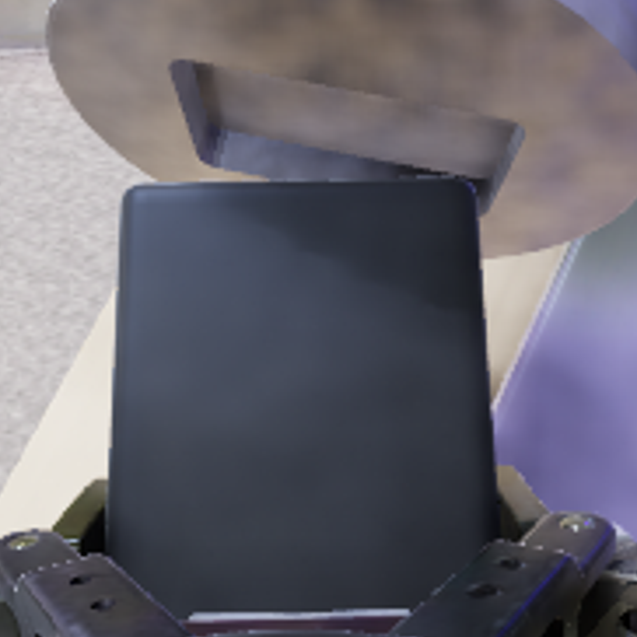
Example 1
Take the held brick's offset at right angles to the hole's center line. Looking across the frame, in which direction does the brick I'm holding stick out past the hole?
To the left.
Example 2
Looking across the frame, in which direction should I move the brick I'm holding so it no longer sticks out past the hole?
To the right.
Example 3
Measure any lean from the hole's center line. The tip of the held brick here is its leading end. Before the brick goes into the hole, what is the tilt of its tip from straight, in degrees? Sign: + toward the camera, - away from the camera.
-4°
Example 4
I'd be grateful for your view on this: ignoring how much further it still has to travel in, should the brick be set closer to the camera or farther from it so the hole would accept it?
closer
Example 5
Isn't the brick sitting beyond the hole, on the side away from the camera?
Yes
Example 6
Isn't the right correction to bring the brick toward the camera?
Yes
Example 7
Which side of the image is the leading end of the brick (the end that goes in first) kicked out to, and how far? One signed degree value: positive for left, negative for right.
13°
